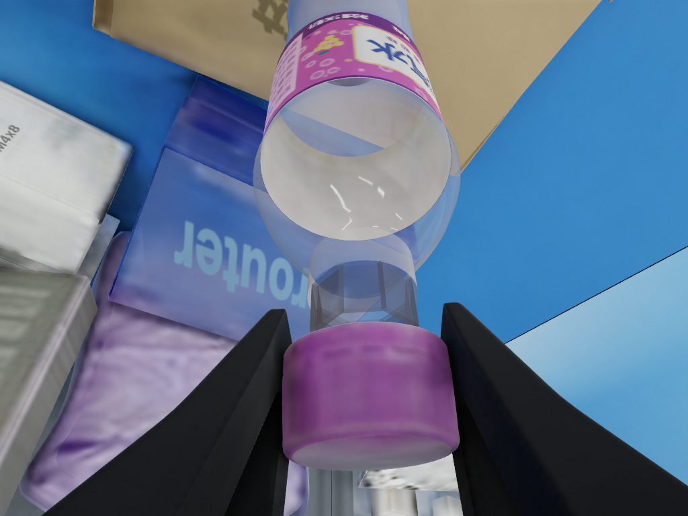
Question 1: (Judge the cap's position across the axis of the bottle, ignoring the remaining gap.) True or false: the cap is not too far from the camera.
True

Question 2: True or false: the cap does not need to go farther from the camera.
False

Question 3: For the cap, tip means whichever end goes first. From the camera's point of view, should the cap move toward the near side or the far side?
Toward the far side.

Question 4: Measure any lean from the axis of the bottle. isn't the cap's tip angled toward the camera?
yes

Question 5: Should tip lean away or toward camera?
away

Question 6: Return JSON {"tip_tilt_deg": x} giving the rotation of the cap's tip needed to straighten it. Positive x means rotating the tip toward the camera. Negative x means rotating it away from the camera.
{"tip_tilt_deg": -10}
